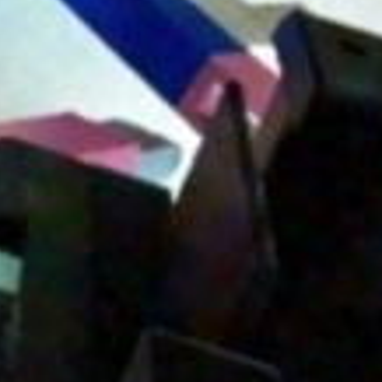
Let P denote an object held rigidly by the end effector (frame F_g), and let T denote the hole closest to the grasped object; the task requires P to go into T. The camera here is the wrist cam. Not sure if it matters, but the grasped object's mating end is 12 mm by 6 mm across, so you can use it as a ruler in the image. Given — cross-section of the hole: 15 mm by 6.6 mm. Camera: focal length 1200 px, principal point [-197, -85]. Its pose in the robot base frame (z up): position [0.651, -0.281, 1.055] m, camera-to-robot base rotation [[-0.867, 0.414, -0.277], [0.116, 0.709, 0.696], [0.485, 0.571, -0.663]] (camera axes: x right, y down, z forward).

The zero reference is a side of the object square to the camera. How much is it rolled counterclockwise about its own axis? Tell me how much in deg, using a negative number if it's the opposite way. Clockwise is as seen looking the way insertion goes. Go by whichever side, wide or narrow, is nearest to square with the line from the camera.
-29
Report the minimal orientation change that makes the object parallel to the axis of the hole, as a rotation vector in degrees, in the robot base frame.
[0, -1, -3]
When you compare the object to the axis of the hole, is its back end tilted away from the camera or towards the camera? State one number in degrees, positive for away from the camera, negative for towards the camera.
3
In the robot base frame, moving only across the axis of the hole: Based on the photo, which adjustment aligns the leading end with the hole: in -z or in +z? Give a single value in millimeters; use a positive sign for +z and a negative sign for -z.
6.7
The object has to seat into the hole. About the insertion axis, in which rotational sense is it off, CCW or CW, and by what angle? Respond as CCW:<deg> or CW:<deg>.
CCW:23
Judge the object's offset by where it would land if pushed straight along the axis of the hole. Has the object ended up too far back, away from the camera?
Yes
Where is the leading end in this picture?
[158, 145]
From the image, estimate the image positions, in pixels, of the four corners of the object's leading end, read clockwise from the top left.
[135, 120], [187, 143], [182, 170], [131, 146]
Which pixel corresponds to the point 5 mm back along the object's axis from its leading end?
[137, 149]
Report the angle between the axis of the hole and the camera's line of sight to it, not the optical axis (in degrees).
34
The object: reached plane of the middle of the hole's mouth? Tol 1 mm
no
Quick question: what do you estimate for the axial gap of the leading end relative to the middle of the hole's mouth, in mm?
8.1
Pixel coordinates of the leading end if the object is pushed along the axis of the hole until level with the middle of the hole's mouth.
[189, 140]
